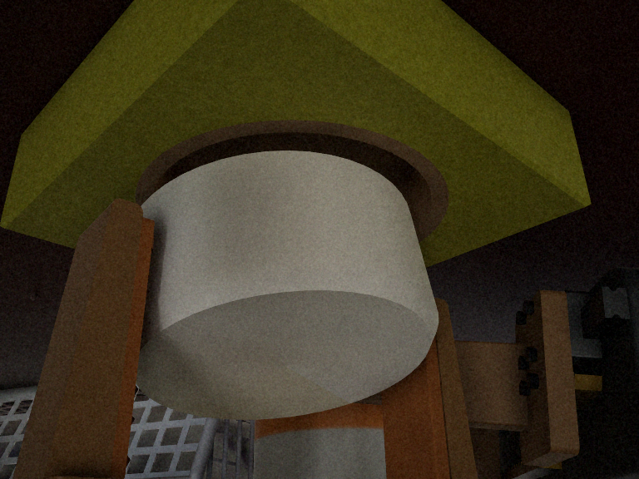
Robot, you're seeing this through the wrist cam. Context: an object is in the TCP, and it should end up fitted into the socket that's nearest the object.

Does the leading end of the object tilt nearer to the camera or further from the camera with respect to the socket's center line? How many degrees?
further, 9°

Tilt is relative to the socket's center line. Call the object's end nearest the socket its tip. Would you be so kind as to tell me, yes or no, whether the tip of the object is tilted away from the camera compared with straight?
Yes

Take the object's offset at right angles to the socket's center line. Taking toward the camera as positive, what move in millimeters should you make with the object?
-2.5 mm
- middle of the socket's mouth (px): x=293, y=214
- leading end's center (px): x=272, y=248
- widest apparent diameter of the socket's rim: 279 px
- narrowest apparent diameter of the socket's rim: 137 px
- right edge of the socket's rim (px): x=429, y=215
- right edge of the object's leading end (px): x=409, y=237
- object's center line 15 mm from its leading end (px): x=280, y=321
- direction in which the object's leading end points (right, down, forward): [-0.13, -0.81, 0.57]
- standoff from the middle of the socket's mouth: 0.0086 m
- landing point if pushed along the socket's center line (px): x=273, y=207
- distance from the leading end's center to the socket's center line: 0.0046 m
